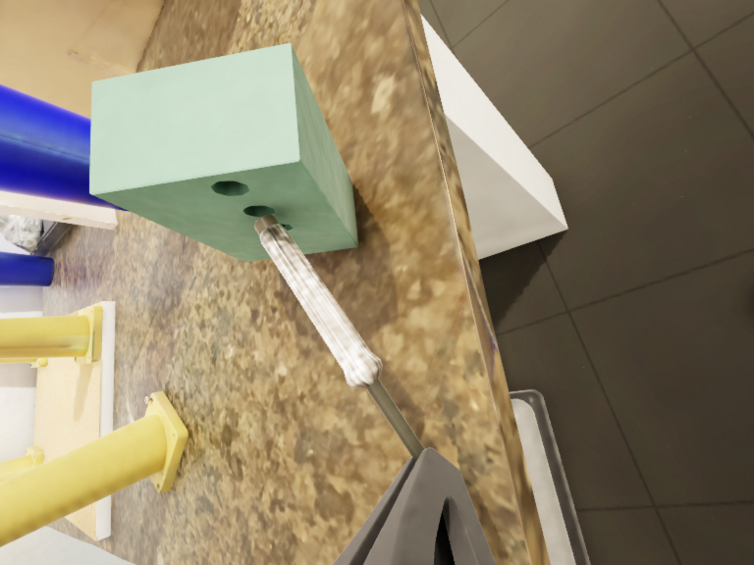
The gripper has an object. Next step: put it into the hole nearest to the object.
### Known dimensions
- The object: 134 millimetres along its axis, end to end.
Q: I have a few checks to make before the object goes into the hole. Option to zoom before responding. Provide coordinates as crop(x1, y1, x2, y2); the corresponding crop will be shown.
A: crop(190, 190, 330, 330)
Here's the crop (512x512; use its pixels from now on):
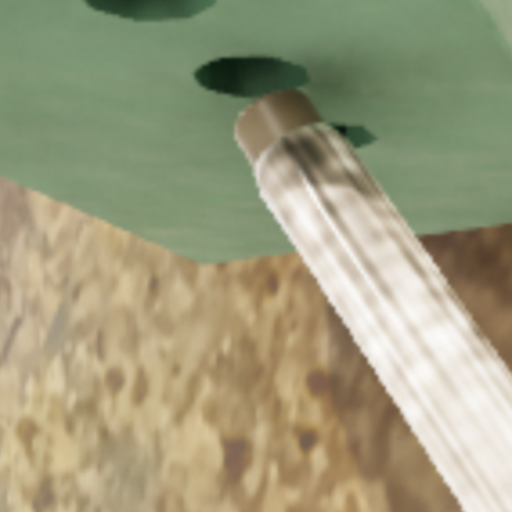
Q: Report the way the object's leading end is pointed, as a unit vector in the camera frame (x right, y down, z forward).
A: [-0.57, -0.80, 0.20]
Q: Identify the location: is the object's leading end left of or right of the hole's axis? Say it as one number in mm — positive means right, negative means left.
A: 1.2
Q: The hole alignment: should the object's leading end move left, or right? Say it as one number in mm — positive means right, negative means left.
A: -1.2
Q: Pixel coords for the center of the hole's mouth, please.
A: (252, 77)
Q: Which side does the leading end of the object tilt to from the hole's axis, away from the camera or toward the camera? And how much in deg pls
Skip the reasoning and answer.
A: away, 13 deg
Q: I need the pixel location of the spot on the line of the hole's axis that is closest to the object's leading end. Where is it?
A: (253, 104)
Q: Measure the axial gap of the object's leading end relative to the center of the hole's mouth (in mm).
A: 2.9 mm
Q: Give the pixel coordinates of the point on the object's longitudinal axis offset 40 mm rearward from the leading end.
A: (475, 422)
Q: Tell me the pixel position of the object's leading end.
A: (266, 108)
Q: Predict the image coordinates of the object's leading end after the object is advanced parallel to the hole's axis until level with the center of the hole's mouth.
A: (264, 82)
